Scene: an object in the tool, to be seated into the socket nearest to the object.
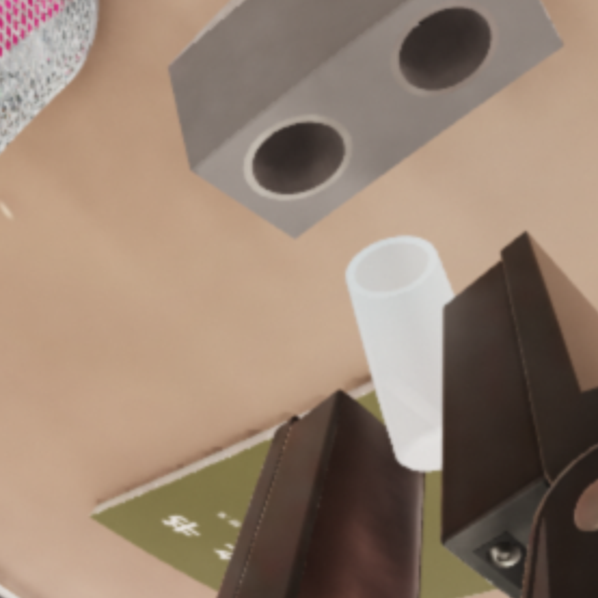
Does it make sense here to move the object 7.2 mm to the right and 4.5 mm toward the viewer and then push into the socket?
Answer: Not yet. That move goes the wrong way. Tilt the object's back end 5° to the right and 3° away from the viewer, pivoting on its leading end. Move the object 7.2 mm to the left and 4.5 mm toward the viewer. Then guide it straight in.
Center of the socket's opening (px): (298,159)
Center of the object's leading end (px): (392,268)
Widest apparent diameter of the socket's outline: 96 px
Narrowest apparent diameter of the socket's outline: 67 px
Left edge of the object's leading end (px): (347,284)
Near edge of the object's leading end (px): (381,240)
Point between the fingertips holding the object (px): (433,389)
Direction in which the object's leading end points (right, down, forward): [-0.26, -0.73, 0.63]
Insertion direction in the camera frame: [-0.36, -0.73, 0.58]
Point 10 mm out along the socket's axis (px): (314,198)
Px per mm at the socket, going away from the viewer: 3.9

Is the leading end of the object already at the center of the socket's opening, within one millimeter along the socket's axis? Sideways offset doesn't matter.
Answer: No
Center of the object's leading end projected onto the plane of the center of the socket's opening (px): (342,159)
